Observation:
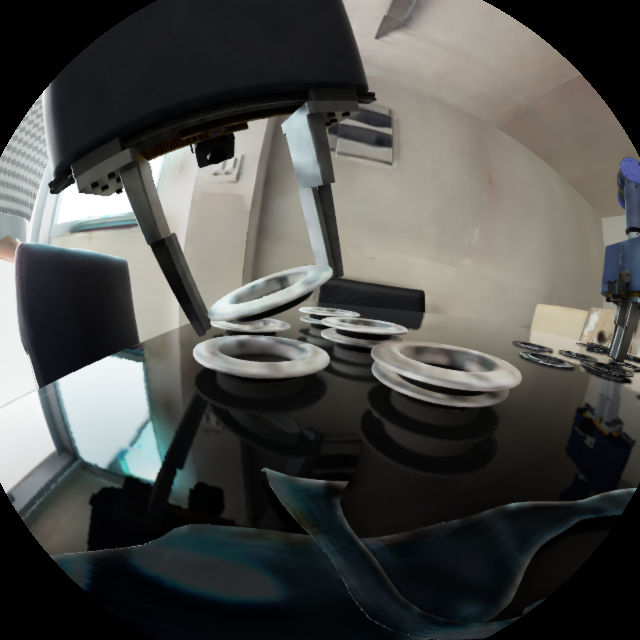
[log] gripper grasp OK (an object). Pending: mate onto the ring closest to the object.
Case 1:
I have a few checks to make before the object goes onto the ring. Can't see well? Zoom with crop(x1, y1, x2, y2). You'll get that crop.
crop(130, 210, 370, 450)
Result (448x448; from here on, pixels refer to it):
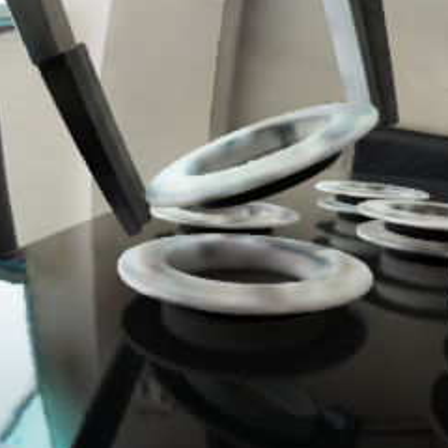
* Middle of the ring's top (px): (246, 256)
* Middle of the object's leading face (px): (267, 171)
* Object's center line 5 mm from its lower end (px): (261, 154)
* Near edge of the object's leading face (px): (275, 194)
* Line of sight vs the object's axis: 75 degrees
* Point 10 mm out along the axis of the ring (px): (248, 218)
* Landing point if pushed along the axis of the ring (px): (262, 249)
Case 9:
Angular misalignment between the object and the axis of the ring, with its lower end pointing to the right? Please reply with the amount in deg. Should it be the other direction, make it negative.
24
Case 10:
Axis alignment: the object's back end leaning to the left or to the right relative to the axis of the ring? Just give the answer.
Left
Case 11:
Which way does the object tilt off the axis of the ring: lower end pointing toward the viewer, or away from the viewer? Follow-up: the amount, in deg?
Away, 12 degrees
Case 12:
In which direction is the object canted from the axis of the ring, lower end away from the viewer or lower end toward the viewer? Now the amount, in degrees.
Away, 12 degrees
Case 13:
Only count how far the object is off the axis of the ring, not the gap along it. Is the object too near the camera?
No
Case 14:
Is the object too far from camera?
Yes
